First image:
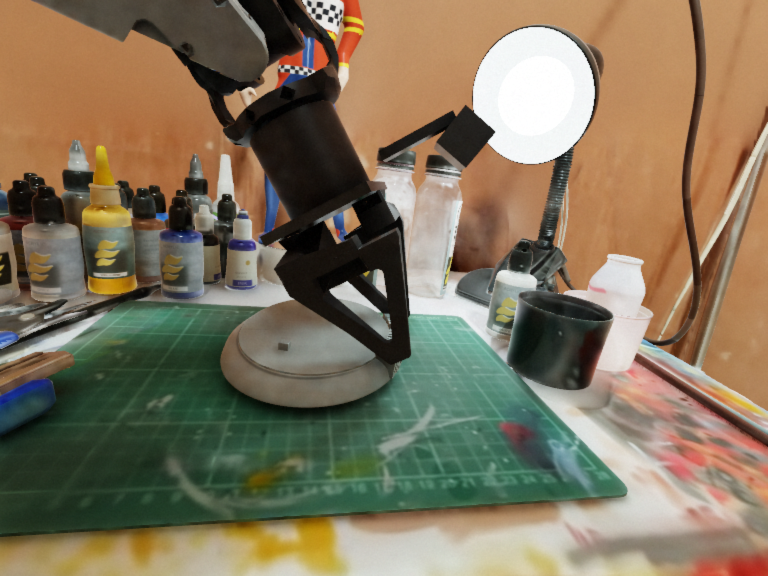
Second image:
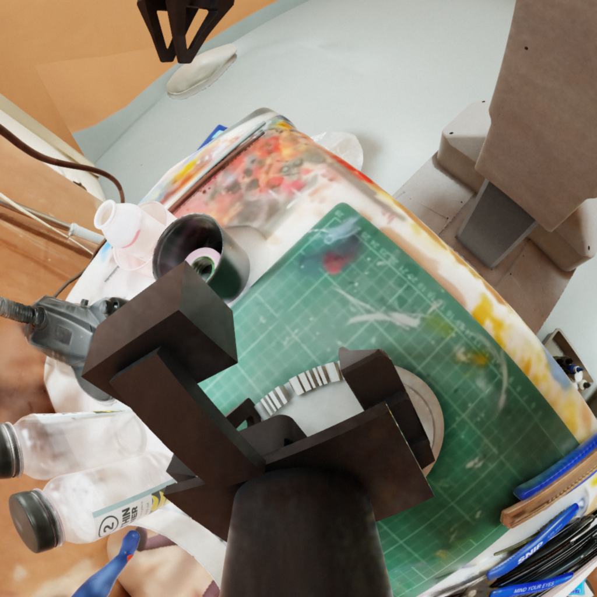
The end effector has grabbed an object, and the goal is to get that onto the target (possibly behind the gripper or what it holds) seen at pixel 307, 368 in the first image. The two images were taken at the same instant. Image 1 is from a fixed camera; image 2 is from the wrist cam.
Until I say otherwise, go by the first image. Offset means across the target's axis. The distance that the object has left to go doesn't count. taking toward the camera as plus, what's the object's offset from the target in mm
-26.7 mm
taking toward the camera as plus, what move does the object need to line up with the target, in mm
+26.7 mm
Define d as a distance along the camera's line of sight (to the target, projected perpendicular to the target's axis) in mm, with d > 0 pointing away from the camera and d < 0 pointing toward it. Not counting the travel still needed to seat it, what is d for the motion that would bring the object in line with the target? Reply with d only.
-26.7
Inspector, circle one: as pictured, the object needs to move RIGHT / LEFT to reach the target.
Left
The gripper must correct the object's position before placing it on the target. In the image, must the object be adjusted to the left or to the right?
To the left
